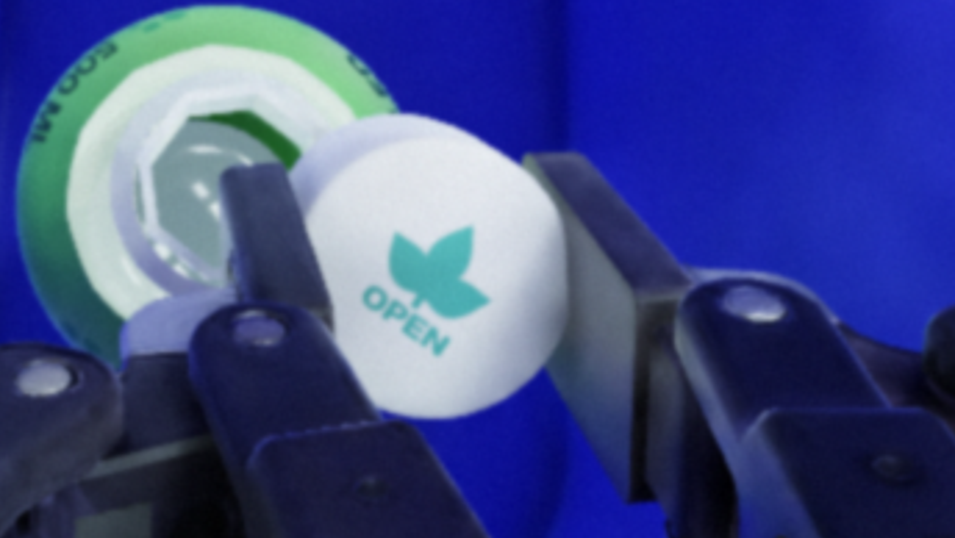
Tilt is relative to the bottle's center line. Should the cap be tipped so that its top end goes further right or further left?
left
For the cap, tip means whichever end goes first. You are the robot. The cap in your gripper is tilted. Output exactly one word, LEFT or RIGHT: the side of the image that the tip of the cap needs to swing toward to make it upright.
RIGHT
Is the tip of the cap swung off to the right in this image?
No.
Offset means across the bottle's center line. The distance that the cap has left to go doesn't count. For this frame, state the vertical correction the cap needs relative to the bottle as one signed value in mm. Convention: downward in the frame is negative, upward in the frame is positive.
+7.5 mm
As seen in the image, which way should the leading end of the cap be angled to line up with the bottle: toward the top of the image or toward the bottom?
bottom
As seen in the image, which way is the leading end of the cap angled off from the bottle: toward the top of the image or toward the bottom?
top
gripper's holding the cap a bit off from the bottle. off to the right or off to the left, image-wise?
to the right
